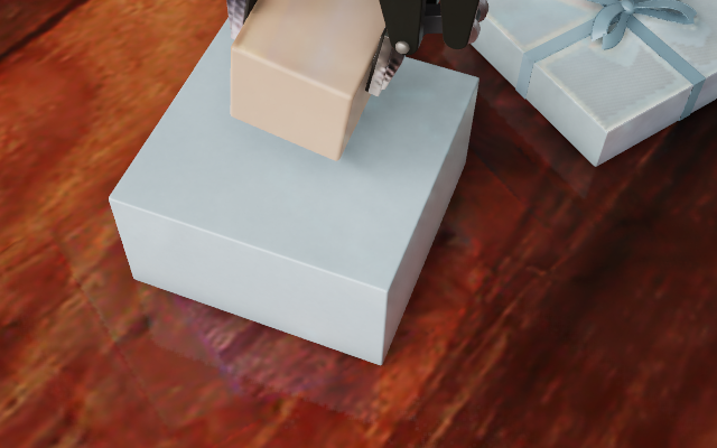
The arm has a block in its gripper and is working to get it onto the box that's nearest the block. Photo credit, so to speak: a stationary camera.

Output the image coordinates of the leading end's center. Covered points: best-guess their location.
(307, 94)
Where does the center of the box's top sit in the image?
(302, 134)
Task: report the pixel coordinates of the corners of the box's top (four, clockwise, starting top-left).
(233, 6), (480, 76), (388, 292), (106, 198)
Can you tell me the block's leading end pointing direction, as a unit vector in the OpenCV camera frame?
[-0.12, 0.40, 0.91]
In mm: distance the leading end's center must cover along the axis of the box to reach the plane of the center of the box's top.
30.5 mm
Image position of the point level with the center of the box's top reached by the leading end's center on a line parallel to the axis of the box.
(308, 134)
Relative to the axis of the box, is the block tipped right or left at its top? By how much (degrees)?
Right, 5.3°
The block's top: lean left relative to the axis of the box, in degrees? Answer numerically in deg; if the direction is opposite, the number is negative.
-5.3
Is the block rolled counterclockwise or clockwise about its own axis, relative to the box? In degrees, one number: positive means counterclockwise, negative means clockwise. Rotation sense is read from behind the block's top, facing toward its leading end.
-0.8
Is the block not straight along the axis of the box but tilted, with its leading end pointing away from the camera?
Yes
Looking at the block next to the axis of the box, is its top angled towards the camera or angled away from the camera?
Towards
